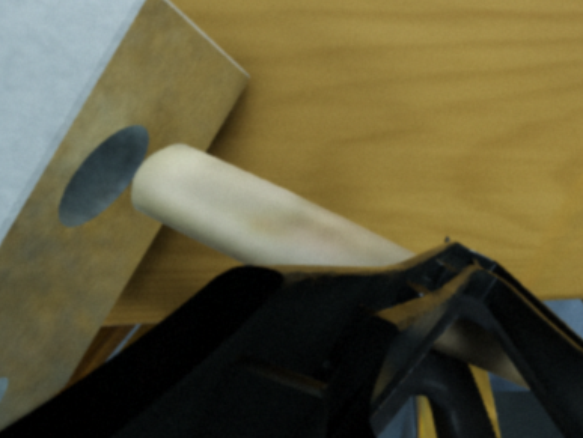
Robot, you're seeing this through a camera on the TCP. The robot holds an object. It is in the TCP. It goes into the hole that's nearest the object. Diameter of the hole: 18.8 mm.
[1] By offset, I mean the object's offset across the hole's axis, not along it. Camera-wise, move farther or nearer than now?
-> Nearer
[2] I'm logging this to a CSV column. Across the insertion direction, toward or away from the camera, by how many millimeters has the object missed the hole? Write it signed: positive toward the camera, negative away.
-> -2
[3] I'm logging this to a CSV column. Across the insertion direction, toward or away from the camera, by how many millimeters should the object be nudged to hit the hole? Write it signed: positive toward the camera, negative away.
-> 2
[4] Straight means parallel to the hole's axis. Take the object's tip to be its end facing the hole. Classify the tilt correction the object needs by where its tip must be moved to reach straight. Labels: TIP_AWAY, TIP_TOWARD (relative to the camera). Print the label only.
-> TIP_TOWARD
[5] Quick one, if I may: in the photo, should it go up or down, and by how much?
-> Down, 3 mm
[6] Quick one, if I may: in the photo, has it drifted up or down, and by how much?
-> Up, 3 mm
